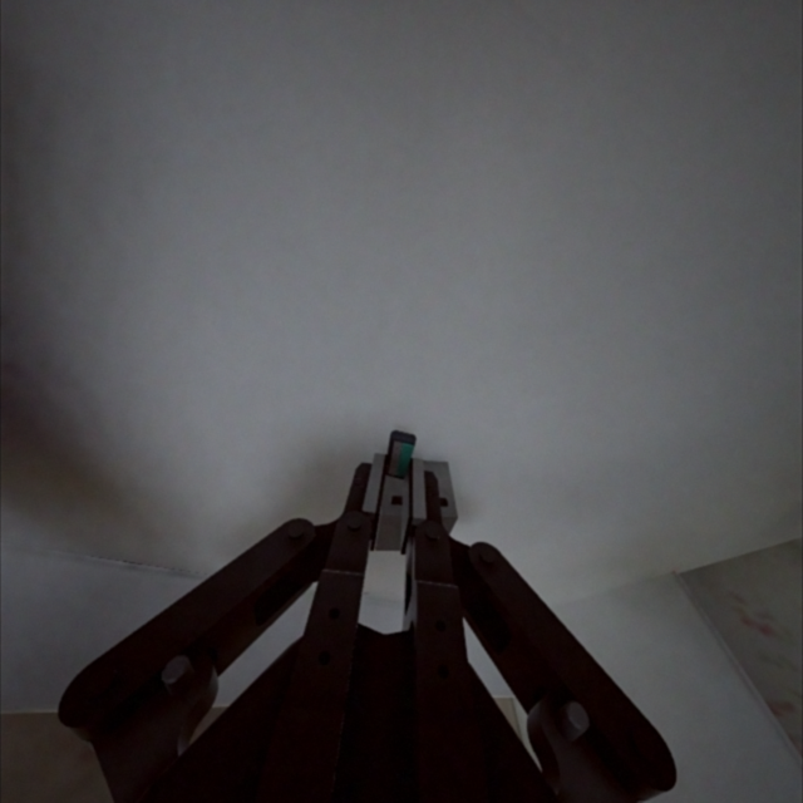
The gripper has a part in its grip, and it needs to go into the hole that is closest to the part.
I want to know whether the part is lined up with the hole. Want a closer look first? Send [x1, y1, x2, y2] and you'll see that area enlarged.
[320, 400, 460, 540]
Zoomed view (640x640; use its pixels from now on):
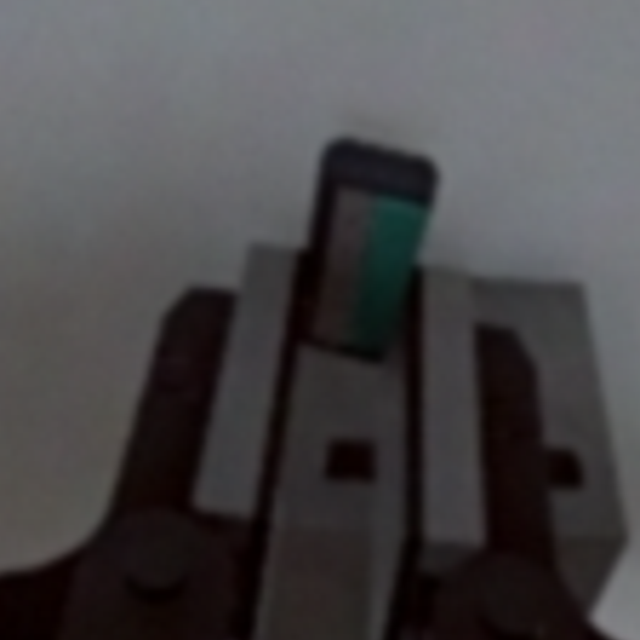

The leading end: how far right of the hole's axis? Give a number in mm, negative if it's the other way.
-6

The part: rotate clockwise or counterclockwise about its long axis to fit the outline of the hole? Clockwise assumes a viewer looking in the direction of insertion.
Counterclockwise

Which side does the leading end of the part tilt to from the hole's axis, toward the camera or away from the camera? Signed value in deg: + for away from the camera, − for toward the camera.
+11
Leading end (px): (342, 336)
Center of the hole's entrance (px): (367, 460)
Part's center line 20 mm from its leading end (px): (360, 256)
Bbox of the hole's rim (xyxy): [320, 439, 415, 483]
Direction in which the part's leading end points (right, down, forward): [-0.11, 0.60, 0.79]
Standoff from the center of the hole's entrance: 26 mm
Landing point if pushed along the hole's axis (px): (320, 454)
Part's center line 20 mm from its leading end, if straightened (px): (362, 224)
